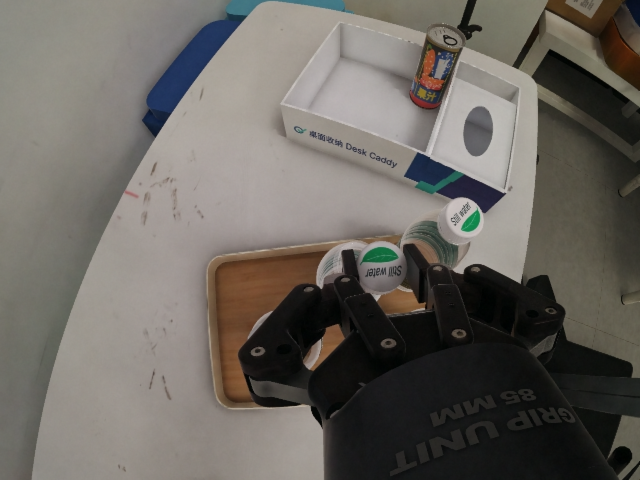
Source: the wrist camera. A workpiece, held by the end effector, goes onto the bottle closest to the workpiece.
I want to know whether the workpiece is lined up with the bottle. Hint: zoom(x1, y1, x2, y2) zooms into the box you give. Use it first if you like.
zoom(310, 190, 460, 340)
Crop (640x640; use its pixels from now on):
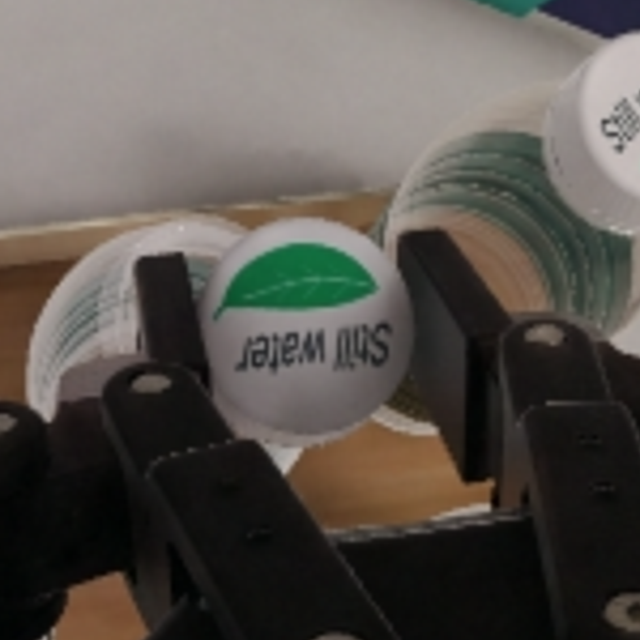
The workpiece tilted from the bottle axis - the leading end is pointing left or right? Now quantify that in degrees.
Right, 2 degrees
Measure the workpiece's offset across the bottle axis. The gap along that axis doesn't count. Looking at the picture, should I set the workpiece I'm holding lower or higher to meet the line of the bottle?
higher
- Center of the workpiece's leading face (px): x=295, y=341
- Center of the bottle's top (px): x=202, y=293
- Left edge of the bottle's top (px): x=119, y=294
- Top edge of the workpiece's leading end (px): x=290, y=236
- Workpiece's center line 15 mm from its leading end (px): x=306, y=324
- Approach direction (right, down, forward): [0.03, 0.29, 0.96]
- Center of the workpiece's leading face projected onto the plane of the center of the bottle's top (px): x=292, y=345
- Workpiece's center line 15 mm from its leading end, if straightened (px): x=310, y=320
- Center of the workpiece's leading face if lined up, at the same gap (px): x=204, y=289
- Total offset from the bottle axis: 15.9 mm
